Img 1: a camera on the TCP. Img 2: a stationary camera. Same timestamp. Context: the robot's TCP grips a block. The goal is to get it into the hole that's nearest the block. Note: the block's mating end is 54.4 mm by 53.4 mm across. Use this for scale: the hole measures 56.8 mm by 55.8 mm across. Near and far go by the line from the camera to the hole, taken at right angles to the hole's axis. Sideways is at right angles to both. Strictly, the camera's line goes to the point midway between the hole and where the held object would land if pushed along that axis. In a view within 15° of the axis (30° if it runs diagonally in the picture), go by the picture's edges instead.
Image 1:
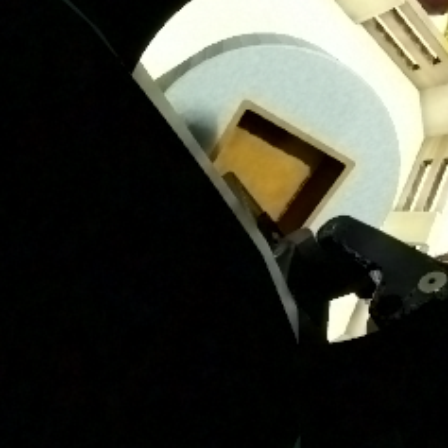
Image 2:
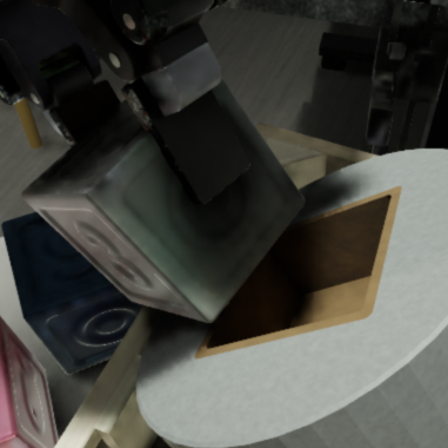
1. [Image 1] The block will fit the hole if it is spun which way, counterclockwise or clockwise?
counterclockwise
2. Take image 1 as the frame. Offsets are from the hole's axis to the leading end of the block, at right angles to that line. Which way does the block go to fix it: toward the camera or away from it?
Toward the camera, 21.5 mm.
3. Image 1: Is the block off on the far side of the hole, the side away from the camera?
Yes
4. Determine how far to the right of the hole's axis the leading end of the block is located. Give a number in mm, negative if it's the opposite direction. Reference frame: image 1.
-26.6
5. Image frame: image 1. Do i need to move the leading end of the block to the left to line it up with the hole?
no
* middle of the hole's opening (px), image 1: (267, 184)
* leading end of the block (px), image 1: (218, 238)
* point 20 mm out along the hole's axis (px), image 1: (271, 203)
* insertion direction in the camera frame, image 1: [-0.02, -0.46, 0.89]
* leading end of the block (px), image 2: (217, 254)
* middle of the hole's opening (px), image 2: (302, 268)
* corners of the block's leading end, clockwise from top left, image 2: (219, 201), (308, 201), (213, 326), (132, 303)
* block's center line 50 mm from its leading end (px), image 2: (120, 142)
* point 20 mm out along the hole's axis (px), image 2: (268, 220)
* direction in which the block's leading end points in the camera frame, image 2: [0.50, 0.67, 0.55]
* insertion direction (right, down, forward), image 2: [0.50, 0.73, 0.46]
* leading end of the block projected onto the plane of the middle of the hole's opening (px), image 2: (234, 276)
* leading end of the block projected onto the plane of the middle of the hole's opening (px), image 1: (218, 228)
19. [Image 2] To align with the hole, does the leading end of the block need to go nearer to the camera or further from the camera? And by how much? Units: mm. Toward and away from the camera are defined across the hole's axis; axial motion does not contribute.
nearer, 27.5 mm
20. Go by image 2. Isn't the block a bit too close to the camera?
No
